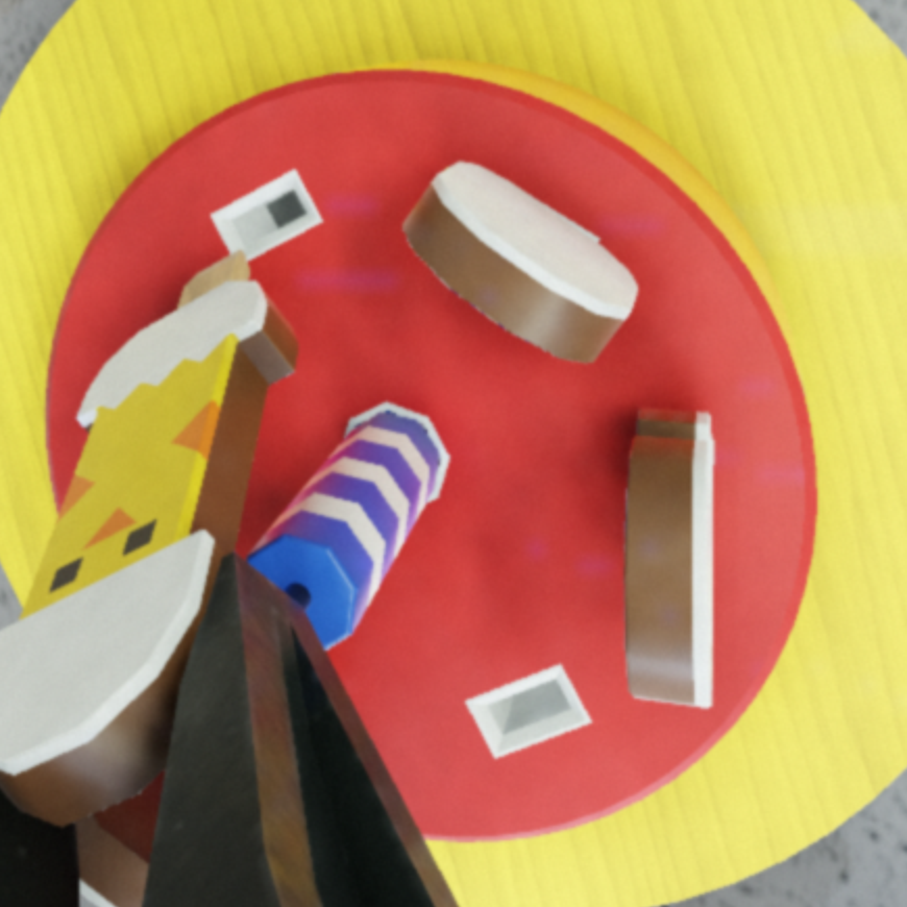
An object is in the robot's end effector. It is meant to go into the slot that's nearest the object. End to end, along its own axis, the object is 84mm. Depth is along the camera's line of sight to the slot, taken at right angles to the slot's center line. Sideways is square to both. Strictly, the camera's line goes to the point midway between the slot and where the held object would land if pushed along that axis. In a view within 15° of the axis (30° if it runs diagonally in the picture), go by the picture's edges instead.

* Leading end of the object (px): (221, 265)
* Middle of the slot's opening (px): (265, 218)
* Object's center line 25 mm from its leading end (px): (190, 371)
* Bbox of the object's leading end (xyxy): [194, 246, 248, 283]
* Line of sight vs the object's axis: 31°
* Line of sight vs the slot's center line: 19°
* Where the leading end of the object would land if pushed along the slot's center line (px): (243, 253)
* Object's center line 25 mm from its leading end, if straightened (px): (153, 300)
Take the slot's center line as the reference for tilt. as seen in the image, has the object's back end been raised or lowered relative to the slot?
it's been lowered.
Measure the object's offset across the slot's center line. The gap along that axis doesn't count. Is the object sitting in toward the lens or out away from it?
out
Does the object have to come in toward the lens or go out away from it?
in
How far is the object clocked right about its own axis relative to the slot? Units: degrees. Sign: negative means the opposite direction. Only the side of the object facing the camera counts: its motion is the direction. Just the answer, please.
-2
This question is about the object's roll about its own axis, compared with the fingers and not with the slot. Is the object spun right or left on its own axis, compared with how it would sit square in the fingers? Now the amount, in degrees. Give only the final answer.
1° right
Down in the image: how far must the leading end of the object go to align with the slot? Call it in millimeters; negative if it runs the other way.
-3
